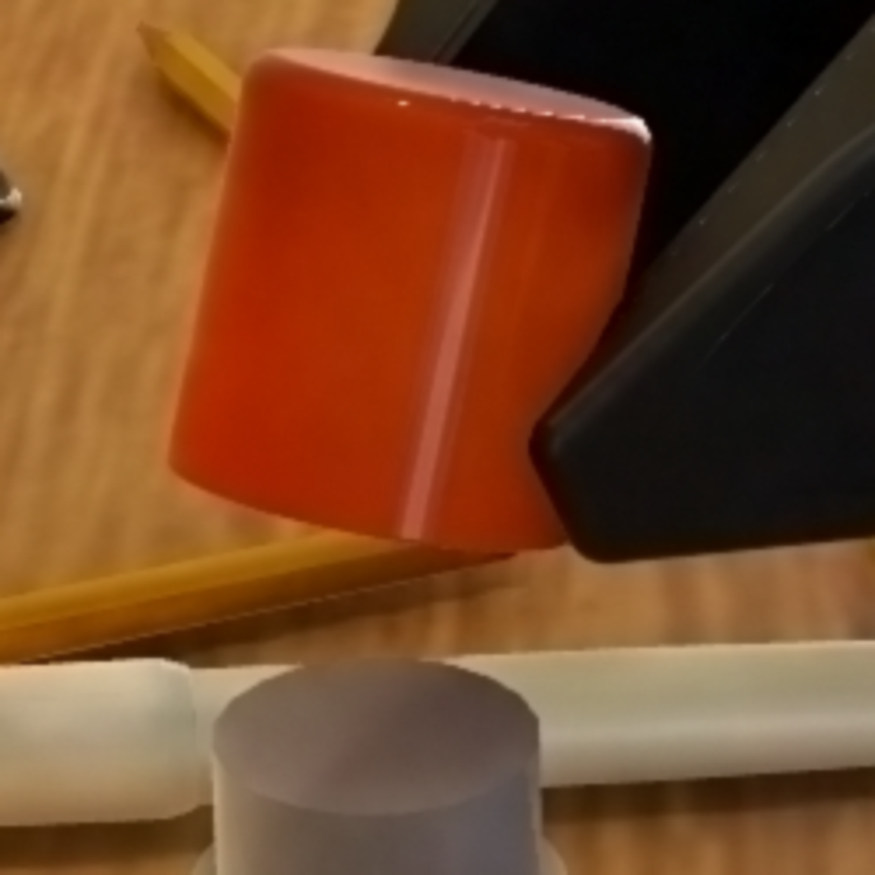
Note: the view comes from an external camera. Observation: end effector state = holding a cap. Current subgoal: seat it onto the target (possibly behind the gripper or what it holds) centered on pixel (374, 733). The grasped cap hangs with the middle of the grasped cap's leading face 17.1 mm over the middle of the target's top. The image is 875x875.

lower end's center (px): (369, 500)
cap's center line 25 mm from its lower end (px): (440, 121)
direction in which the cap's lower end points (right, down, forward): [-0.17, 0.97, 0.17]
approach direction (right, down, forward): [0.04, 0.90, 0.43]
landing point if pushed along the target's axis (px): (374, 733)
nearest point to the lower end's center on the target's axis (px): (369, 501)
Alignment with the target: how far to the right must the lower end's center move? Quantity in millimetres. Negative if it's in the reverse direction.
0.0
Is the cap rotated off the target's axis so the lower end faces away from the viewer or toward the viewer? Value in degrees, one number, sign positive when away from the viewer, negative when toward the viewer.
-16
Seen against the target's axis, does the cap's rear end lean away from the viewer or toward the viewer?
away
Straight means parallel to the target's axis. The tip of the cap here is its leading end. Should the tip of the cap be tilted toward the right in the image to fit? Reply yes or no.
yes
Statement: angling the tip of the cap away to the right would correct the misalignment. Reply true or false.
true
